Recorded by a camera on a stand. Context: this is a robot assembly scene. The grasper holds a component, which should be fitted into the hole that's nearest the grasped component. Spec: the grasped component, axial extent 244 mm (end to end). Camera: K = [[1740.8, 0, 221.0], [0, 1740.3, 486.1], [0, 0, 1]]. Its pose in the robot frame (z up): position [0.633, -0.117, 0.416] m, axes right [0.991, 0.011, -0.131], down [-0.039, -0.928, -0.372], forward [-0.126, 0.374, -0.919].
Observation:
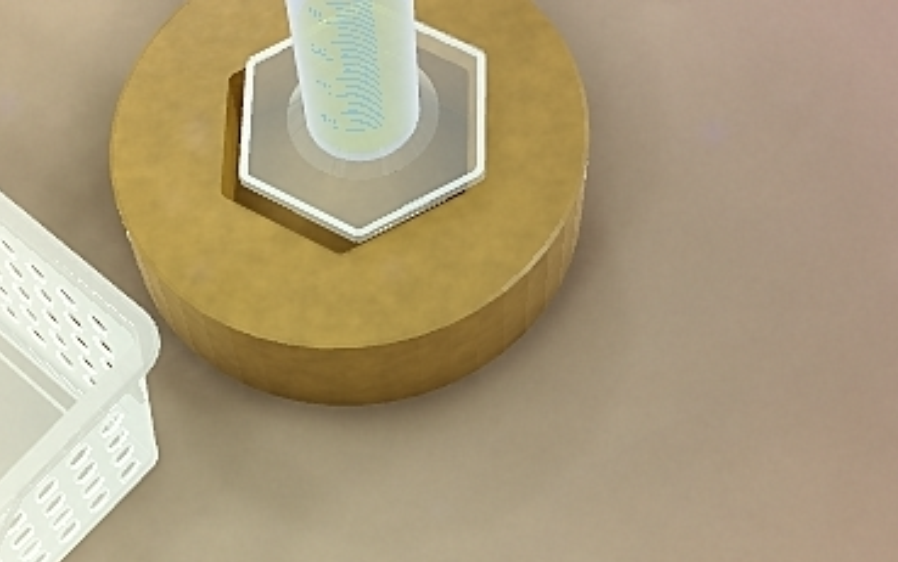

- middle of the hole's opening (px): [345, 132]
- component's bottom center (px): [363, 121]
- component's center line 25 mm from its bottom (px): [357, 69]
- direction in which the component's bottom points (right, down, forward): [0.14, 0.36, 0.92]
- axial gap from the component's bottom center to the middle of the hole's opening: 4.7 mm
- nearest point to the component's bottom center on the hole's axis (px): [344, 122]
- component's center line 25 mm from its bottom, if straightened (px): [358, 69]
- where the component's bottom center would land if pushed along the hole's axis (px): [364, 131]
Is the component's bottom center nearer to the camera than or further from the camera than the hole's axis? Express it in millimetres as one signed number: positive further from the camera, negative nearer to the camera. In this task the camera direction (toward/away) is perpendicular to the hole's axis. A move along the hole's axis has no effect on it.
-0.5
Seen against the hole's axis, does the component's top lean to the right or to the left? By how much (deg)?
0°
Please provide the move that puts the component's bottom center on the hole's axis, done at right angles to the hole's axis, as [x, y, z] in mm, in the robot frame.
[-5.5, 0.1, 0.0]
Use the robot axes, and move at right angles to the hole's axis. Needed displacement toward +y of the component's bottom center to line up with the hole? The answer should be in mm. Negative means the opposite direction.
0.1
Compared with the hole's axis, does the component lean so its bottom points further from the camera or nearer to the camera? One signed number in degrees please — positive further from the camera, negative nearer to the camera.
0
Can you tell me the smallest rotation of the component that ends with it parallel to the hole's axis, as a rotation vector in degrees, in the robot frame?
[0, 0, 0]
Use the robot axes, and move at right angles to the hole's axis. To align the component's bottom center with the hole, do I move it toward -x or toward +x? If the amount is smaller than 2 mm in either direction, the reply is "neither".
-x
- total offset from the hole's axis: 5.5 mm
